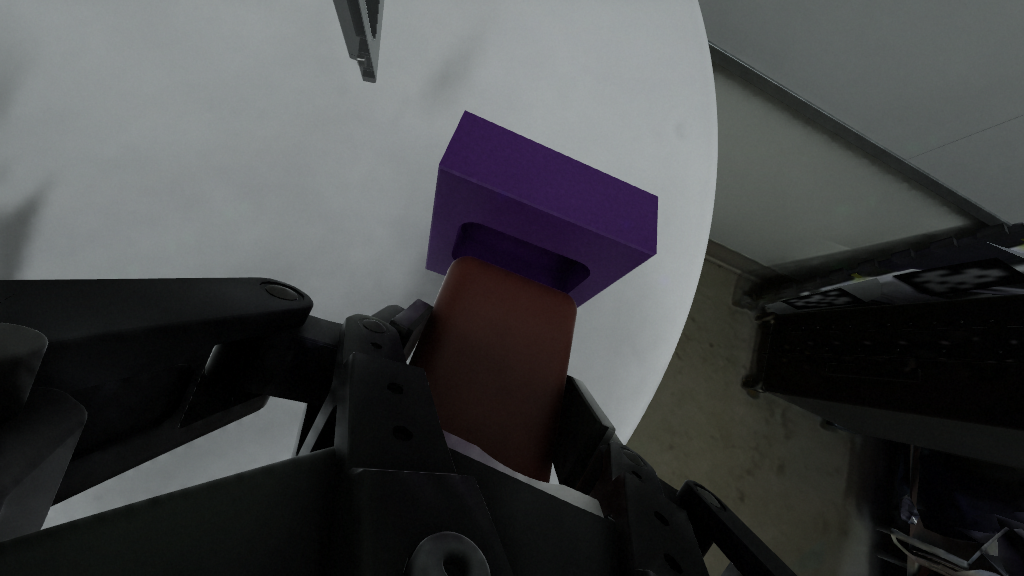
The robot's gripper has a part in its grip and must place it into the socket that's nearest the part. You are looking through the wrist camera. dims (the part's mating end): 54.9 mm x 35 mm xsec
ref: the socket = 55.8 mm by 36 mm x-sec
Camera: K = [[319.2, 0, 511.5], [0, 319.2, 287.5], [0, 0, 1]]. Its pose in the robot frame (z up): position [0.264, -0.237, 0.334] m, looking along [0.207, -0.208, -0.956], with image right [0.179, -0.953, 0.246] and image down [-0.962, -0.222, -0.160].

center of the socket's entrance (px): (517, 265)
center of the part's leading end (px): (511, 286)
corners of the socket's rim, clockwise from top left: (461, 216), (598, 269), (559, 301), (449, 261)
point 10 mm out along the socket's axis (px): (512, 285)
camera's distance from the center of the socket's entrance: 13.6 cm
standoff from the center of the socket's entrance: 6.6 mm
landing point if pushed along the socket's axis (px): (514, 274)

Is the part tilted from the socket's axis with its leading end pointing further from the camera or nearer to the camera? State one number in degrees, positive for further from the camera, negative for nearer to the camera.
2

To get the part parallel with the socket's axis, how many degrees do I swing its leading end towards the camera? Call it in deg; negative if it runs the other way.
2

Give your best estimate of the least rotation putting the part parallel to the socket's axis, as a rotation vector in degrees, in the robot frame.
[0, -2, 2]

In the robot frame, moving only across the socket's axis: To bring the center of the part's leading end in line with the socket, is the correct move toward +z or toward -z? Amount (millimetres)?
8.0 mm +z

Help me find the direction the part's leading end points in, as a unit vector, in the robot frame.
[0.95, -0.15, -0.27]

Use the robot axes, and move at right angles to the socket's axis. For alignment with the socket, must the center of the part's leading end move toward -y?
no

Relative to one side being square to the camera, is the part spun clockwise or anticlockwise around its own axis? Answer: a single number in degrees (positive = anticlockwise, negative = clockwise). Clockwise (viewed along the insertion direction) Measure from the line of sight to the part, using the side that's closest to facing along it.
-10

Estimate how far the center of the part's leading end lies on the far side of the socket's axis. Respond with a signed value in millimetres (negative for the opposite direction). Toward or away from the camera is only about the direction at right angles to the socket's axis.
8.4

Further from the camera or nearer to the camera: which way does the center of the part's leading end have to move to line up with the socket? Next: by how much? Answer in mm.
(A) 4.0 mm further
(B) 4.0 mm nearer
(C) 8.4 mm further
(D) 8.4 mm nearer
D

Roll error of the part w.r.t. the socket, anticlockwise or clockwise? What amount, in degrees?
0°
